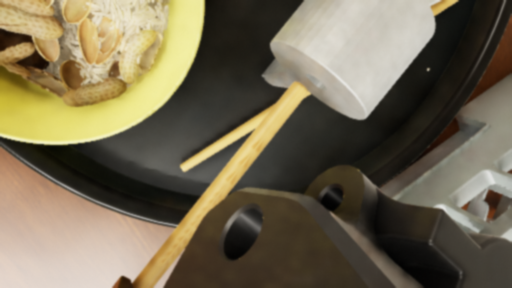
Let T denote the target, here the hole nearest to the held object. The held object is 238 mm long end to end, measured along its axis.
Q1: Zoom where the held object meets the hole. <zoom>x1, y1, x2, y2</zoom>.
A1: <zoom>240, 30, 360, 150</zoom>
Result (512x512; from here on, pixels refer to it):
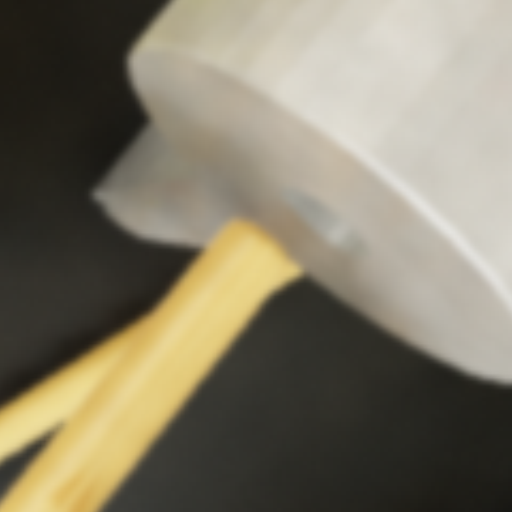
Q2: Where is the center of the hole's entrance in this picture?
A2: (325, 223)
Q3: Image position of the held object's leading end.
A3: (264, 237)
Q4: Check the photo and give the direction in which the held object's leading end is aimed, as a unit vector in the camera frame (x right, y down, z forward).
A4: [0.62, -0.78, 0.01]
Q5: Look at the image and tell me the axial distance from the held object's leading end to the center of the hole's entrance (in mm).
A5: 5.6
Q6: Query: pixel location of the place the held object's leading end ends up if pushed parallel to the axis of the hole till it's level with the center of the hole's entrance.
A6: (302, 190)
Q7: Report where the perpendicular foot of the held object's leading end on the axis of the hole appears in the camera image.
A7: (288, 268)
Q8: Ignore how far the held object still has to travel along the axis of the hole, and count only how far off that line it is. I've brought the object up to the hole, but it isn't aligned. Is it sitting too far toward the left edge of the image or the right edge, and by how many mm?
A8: The left edge, 3.6 mm
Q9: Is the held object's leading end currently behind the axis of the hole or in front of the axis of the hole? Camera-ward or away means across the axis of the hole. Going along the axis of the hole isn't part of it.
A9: in front
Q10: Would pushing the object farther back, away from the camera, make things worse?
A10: No
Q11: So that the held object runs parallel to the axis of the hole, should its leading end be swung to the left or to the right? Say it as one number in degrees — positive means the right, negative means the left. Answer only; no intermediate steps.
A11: 0
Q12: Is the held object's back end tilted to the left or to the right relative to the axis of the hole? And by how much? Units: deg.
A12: 0 degrees
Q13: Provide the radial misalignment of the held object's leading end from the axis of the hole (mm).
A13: 5.5
